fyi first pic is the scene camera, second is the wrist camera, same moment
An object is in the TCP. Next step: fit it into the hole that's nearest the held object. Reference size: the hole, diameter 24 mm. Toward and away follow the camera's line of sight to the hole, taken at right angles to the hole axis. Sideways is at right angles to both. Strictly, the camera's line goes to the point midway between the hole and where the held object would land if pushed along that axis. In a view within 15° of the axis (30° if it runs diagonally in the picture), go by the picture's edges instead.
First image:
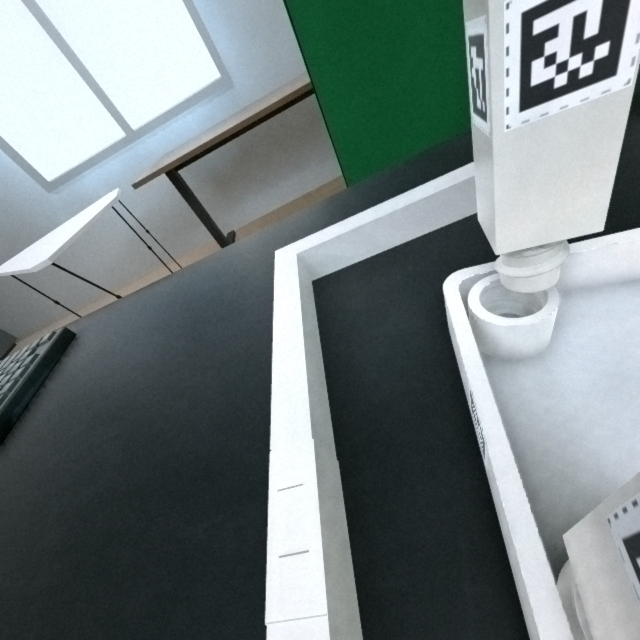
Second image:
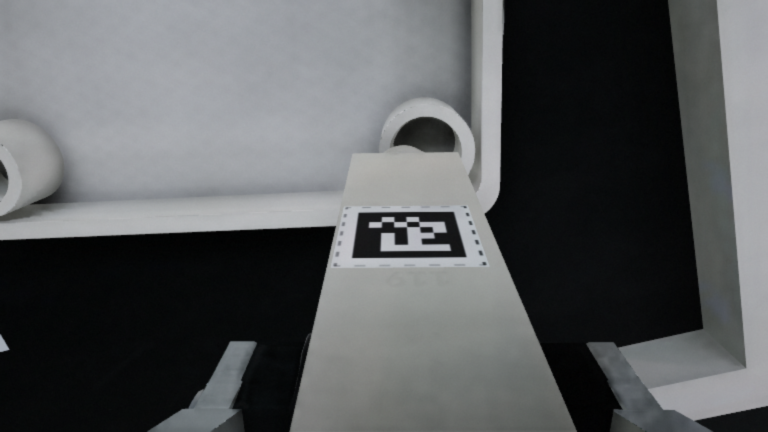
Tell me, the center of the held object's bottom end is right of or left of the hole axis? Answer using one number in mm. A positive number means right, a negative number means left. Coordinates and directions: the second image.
-8
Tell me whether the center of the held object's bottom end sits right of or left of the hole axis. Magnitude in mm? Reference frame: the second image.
left, 8 mm
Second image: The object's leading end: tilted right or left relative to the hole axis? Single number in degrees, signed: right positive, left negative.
-1
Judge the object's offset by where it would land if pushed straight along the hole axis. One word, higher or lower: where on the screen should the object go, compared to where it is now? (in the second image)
higher
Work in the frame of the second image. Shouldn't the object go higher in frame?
Yes
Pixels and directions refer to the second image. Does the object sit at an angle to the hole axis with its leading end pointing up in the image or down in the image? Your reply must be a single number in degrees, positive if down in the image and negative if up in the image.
-6
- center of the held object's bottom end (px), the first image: (528, 279)
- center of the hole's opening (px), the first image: (511, 296)
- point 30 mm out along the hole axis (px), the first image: (516, 238)
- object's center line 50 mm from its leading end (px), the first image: (534, 157)
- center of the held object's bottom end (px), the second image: (403, 173)
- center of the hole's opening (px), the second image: (425, 152)
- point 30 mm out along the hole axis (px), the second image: (430, 173)
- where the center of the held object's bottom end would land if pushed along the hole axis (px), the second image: (403, 171)
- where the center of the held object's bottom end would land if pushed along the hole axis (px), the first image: (527, 282)
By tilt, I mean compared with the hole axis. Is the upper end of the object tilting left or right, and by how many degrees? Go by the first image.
Left, 3 degrees
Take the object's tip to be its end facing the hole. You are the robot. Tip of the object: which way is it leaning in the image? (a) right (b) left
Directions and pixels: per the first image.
a
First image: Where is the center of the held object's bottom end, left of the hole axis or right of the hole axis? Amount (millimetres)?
right, 5 mm
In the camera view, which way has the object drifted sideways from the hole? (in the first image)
To the right
